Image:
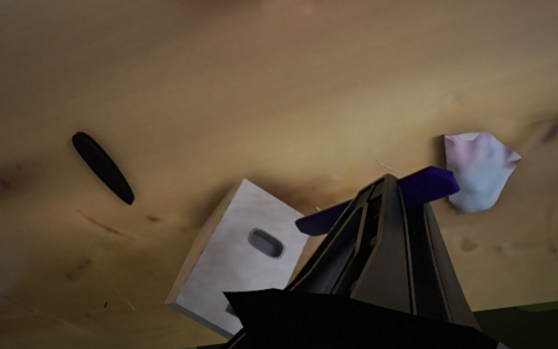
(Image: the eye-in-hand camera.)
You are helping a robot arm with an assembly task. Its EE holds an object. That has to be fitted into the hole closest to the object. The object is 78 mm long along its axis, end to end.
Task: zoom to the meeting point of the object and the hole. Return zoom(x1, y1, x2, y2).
zoom(210, 180, 360, 330)
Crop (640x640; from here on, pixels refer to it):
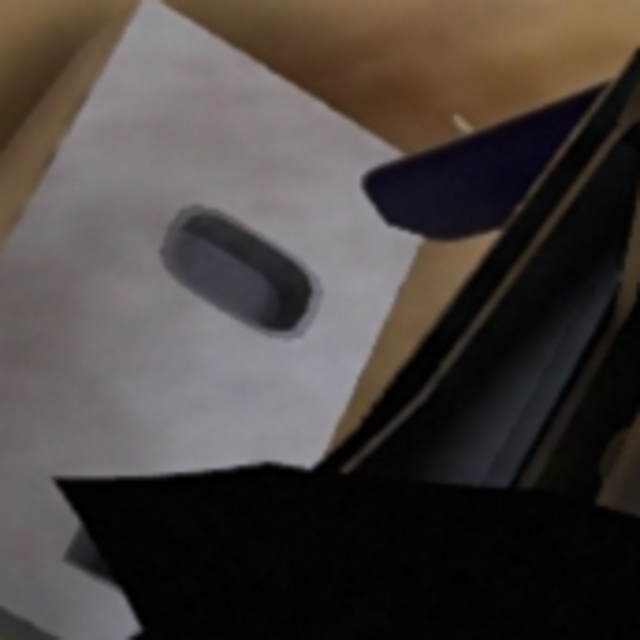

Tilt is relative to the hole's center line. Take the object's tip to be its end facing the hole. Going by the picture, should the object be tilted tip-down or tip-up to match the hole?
tip-down

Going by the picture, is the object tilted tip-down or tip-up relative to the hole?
tip-up

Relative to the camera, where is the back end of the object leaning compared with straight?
Away from the camera

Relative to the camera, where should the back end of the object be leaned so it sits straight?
Toward the camera

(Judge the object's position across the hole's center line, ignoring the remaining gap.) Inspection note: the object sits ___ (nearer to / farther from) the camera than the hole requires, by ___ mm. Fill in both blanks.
Farther from, 2.8 mm

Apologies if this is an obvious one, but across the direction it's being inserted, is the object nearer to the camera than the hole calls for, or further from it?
further
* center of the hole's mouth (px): (242, 272)
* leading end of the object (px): (395, 212)
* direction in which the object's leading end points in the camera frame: [-0.44, 0.27, 0.85]
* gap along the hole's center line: 33.8 mm
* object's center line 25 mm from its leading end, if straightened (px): (521, 158)
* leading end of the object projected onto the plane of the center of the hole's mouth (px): (266, 268)
